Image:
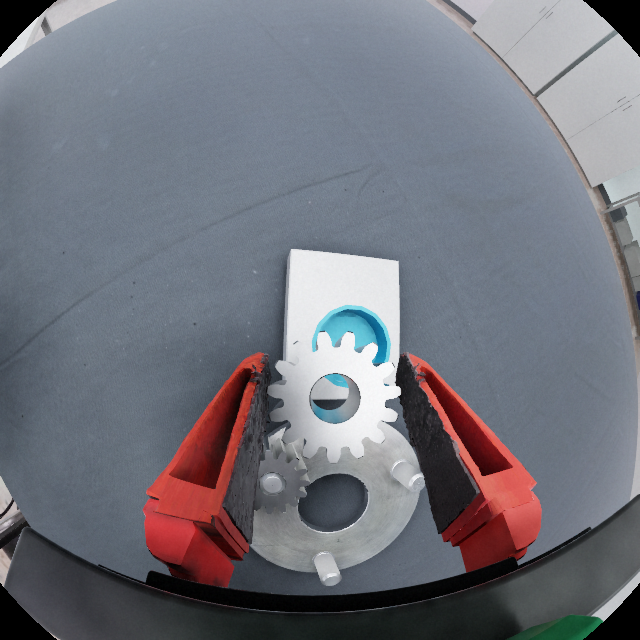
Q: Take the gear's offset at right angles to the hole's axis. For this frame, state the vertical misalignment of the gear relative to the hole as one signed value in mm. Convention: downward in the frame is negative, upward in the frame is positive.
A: -17.7 mm

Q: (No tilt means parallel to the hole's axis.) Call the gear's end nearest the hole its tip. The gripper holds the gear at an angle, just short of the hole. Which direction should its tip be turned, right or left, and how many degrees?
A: Left, 10 degrees

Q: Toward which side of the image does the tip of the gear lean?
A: Right

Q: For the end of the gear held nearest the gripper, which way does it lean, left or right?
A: left

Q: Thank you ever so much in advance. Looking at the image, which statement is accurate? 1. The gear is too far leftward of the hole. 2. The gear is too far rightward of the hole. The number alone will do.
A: 1

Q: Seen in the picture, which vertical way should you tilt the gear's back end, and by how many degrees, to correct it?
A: Down, 3°

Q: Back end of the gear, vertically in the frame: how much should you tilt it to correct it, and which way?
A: 3°, down
